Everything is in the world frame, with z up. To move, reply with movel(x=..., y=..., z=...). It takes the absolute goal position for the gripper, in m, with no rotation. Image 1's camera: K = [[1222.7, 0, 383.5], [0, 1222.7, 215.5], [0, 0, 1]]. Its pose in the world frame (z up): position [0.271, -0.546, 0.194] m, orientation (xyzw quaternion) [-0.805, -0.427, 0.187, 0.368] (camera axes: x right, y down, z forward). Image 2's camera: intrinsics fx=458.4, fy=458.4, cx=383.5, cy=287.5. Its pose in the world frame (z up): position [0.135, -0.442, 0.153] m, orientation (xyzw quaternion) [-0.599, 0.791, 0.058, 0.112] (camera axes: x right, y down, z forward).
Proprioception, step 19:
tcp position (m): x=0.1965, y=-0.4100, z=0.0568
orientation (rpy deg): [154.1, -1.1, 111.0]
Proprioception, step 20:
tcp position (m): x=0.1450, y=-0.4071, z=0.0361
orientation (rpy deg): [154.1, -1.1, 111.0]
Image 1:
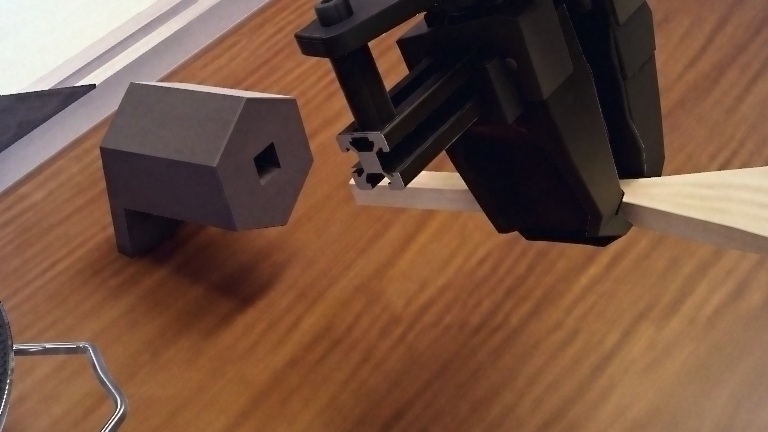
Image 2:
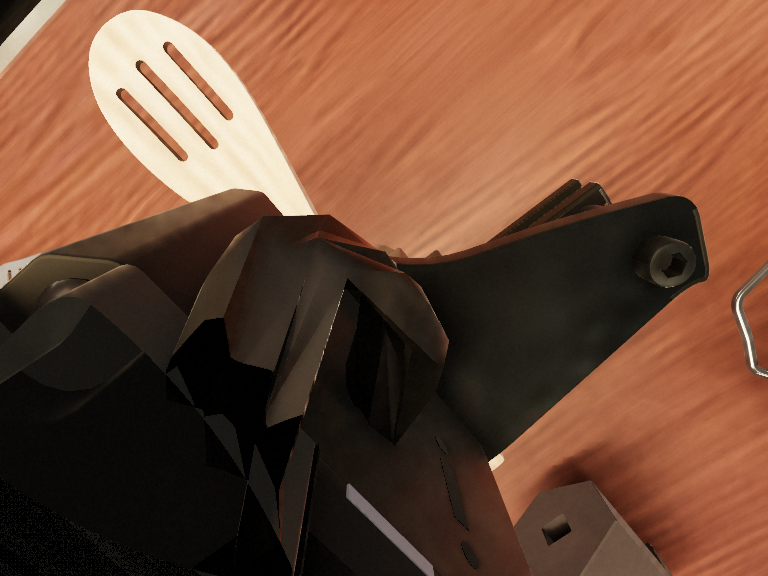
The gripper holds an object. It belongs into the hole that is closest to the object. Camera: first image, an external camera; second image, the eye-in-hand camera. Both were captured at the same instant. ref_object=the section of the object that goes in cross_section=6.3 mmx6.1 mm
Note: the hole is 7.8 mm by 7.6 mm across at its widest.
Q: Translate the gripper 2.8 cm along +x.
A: movel(x=0.1730, y=-0.4071, z=0.0361)

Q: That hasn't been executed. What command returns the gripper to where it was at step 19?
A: movel(x=0.1965, y=-0.4100, z=0.0568)

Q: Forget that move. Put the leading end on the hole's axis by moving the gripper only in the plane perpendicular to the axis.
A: movel(x=0.1447, y=-0.4088, z=0.0393)
